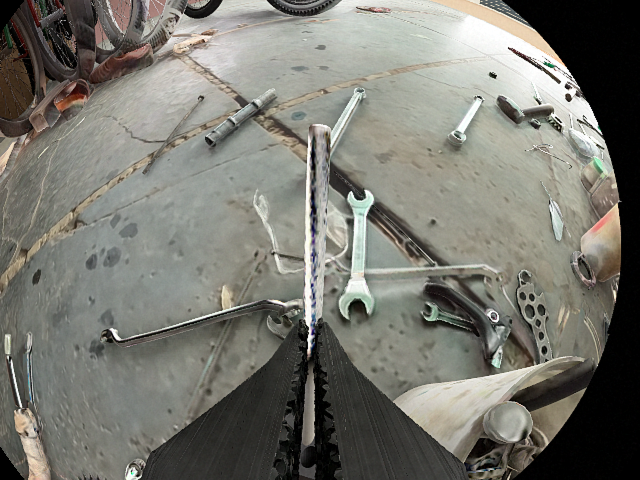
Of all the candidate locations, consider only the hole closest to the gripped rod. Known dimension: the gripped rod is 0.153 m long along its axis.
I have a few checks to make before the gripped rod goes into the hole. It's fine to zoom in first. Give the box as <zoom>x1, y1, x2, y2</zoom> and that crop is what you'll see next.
<zoom>230, 350, 360, 480</zoom>
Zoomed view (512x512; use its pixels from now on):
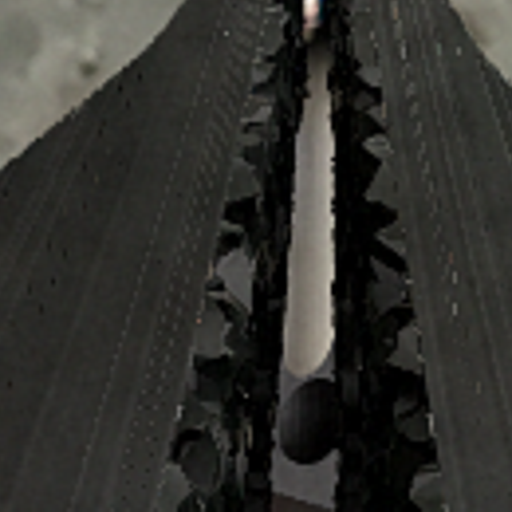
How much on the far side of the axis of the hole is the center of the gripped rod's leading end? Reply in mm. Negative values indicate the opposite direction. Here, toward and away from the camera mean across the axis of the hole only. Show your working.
Leading end at (308,344), hole at (313,420)
Gap along the axis ≈ 21.0 mm
Pushed straight in, it lands at (308,403)
Its miss has a component of 17.2 px further from the camera
Scale that way ≈ 5.11 px/mm
Offset = 17.2 / 5.11 = 3.4 mm
Final answer: 3.4
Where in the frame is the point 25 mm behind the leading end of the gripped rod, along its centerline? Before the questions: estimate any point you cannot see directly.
(312,253)
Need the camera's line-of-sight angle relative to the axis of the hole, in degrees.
26
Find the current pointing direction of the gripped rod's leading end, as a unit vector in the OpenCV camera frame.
[-0.04, 0.96, 0.29]
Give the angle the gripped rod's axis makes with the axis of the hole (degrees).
1
